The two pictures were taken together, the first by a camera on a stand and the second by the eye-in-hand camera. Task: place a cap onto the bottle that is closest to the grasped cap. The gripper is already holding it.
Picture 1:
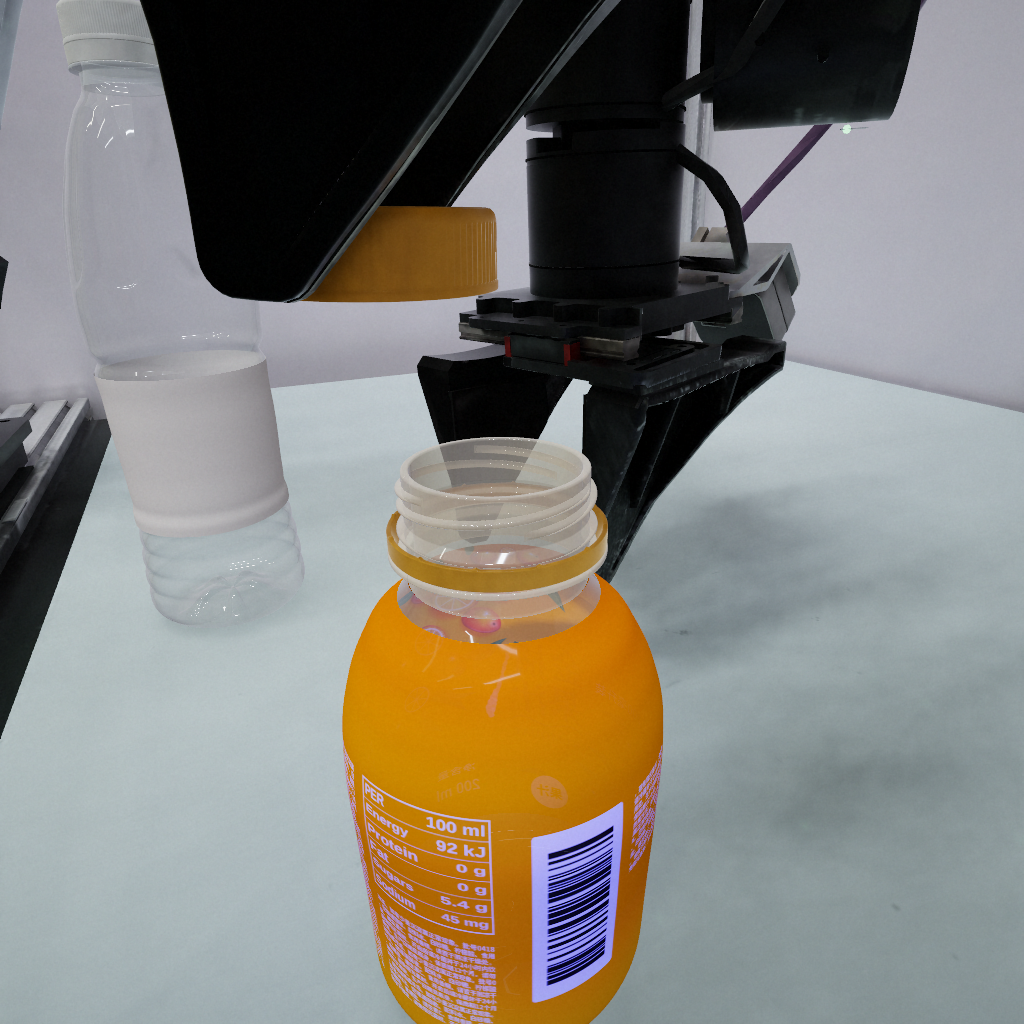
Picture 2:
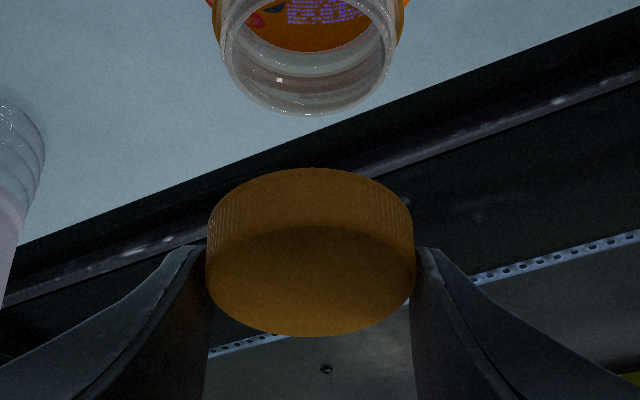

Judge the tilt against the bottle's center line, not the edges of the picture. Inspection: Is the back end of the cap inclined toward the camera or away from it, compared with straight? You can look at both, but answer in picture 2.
The back end is inclined 2° toward the camera.
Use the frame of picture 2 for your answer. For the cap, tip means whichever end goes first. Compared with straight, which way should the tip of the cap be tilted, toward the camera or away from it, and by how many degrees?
Toward the camera, 2°
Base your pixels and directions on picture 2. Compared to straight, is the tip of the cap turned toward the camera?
No
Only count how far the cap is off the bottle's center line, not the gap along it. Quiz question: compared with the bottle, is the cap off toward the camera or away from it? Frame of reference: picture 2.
Away from it
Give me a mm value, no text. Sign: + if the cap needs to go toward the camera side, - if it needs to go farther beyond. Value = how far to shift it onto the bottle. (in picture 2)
18.7
